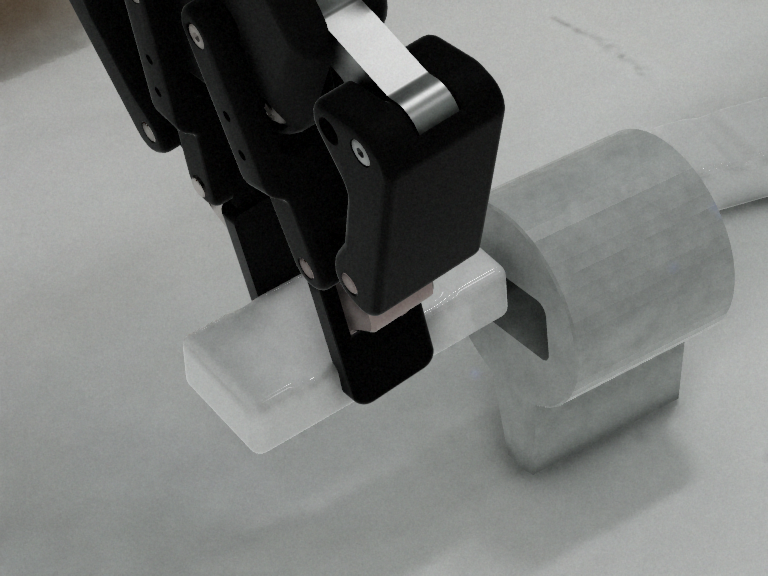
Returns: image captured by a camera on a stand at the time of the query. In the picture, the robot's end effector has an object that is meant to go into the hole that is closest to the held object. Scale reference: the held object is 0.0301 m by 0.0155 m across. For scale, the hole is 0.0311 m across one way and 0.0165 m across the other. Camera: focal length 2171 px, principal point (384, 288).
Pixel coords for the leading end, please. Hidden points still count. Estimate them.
(471, 256)
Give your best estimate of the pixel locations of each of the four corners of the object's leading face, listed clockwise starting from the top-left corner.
(432, 199), (511, 268), (511, 313), (433, 244)
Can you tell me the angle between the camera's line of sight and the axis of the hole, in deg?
63°
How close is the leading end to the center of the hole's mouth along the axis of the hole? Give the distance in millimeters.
3.3 mm
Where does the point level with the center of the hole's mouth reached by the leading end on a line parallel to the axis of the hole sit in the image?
(483, 250)
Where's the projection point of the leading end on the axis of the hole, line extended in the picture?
(495, 311)
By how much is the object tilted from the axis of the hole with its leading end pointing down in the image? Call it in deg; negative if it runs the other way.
-4
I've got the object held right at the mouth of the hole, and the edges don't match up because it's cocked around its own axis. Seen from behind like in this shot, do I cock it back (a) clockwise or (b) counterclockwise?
b
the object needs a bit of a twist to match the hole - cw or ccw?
ccw
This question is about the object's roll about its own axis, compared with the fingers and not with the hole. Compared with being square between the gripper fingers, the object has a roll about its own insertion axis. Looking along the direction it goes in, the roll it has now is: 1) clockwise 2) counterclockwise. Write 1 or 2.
1
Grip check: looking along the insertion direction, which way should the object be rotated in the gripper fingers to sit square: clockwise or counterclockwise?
Counterclockwise
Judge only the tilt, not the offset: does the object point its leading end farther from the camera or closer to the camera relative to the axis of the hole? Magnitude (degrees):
Closer, 1°
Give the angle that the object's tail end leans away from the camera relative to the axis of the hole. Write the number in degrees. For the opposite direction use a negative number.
1
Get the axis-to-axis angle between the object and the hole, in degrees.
4°
